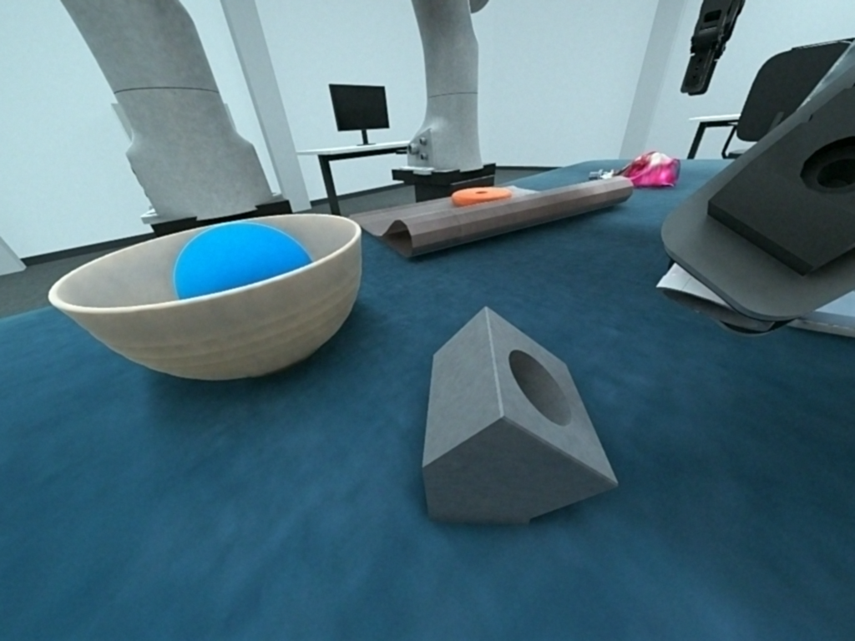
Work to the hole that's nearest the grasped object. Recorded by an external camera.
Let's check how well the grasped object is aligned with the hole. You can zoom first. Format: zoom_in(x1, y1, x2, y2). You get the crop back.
zoom_in(415, 140, 855, 580)
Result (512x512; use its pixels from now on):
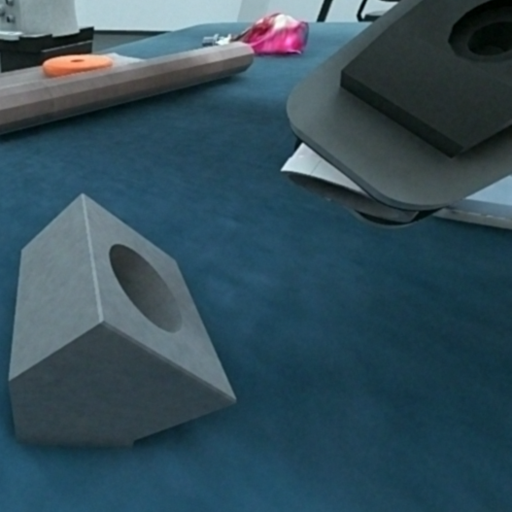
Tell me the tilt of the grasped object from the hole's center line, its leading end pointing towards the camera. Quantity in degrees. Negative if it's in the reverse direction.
7
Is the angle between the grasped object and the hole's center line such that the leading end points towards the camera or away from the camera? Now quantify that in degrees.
7° towards
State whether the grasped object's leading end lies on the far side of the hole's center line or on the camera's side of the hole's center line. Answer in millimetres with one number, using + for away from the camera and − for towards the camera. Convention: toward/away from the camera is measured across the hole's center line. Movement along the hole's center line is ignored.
-1.0
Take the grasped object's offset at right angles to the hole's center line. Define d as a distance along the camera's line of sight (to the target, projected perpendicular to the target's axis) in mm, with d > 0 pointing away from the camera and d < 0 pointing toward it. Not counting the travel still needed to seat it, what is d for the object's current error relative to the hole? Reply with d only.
-1.0
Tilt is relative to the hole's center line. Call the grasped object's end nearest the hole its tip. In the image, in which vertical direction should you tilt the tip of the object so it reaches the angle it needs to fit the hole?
Up
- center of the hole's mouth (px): [145, 284]
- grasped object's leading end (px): [338, 195]
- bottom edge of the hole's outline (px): [179, 330]
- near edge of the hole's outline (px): [126, 295]
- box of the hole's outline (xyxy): [109, 244, 181, 333]
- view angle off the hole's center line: 68°
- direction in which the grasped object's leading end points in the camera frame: [-0.44, 0.87, 0.23]
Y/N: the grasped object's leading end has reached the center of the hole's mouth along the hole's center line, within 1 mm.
no
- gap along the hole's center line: 36.0 mm
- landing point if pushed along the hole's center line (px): [157, 304]
